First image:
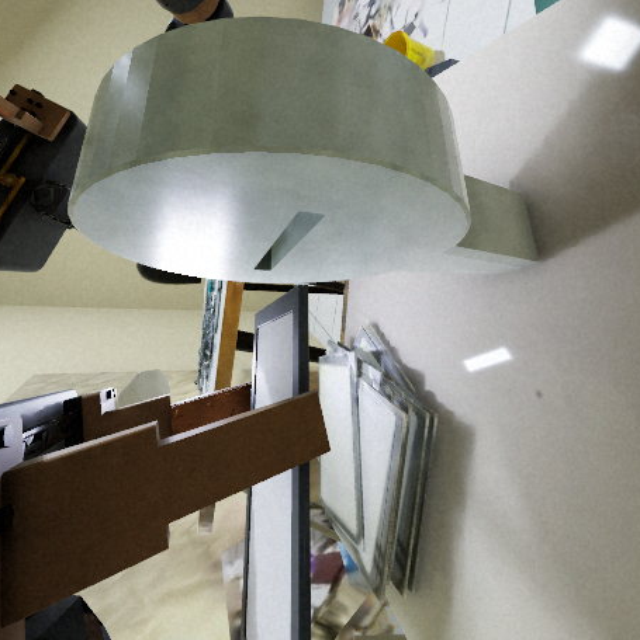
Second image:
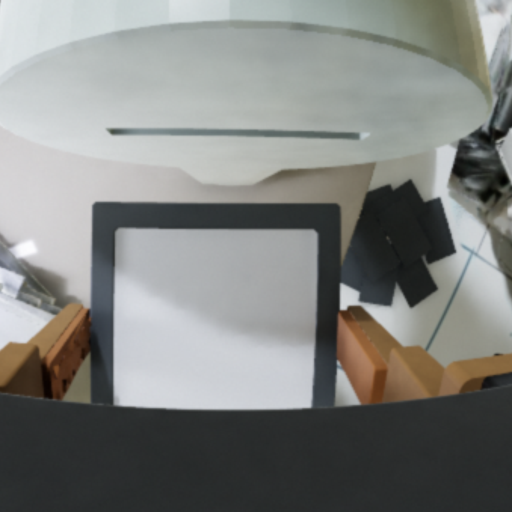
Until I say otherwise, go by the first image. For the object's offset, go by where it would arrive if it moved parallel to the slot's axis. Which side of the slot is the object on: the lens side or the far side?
the far side

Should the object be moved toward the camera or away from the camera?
toward the camera

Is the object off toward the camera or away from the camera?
away from the camera

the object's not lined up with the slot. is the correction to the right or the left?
to the right

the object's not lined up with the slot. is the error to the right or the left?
to the left

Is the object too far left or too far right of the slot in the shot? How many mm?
Left, 1.5 mm
